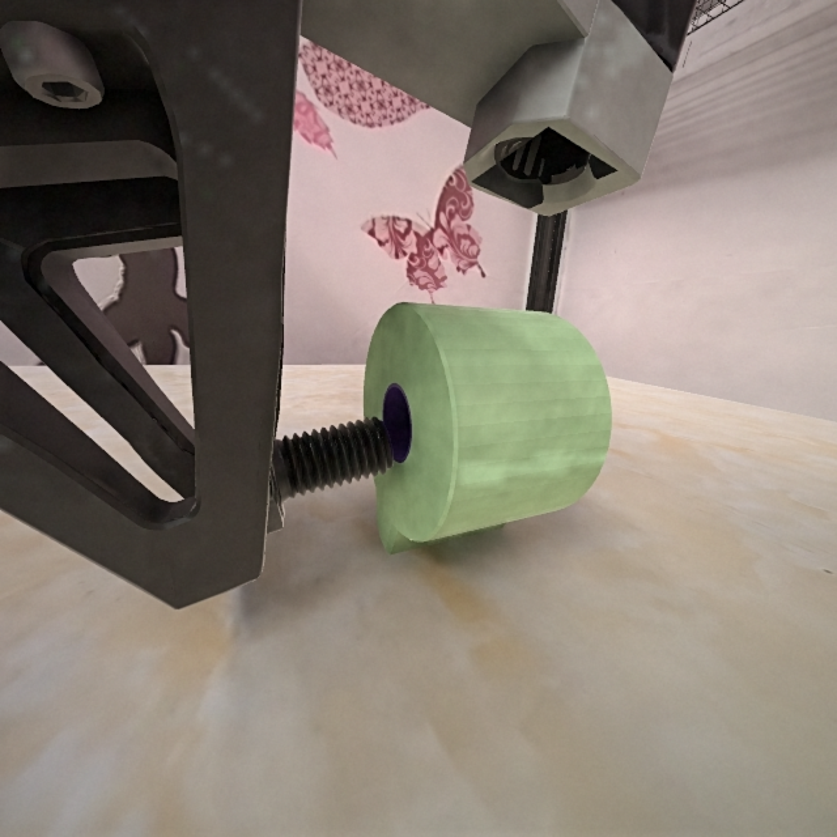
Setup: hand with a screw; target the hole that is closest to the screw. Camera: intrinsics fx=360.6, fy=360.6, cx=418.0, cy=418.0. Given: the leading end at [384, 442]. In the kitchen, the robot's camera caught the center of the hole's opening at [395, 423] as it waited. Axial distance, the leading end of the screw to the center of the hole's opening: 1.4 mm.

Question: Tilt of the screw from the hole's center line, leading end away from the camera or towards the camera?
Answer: Towards

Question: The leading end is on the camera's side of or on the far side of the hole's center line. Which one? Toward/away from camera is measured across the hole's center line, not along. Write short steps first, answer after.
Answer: Leading end at [384, 442], hole at [395, 423]
Gap along the axis ≈ 1.4 mm
Pushed straight in, it lands at [390, 442]
Its miss has a component of 7.1 px away from the camera
Scale that way ≈ 1.51 px/mm
Offset = 7.1 / 1.51 = 4.7 mm
Answer: Far side

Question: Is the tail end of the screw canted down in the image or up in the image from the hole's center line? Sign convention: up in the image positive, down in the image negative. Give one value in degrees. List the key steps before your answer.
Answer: Leading end at [384, 442]
20 mm back along its center line: [297, 463]
If it were straight, that would be at [295, 451]
The difference has a component of 12.3 px down in the image
At about 4.67 px/mm, that's 12.3 / 4.67 = 2.6 mm
Its tail end leans asin(2.6 / 20) = 7° that way, so its leading end points up in the image
Answer: -7

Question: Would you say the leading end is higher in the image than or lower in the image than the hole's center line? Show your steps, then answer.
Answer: Leading end at [384, 442], hole at [395, 423]
Gap along the axis ≈ 1.4 mm
Pushed straight in, it lands at [390, 442]
Its miss has a component of 18.4 px down in the image
Scale that way ≈ 4.32 px/mm
Offset = 18.4 / 4.32 = 4.3 mm
Answer: Lower
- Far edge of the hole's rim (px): [383, 424]
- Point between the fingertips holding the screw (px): [224, 524]
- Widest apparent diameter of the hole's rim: 73 px
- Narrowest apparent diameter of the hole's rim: 26 px
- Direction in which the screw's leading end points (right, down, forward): [0.91, -0.20, 0.36]
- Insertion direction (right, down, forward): [0.91, -0.07, 0.42]
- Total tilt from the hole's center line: 9°
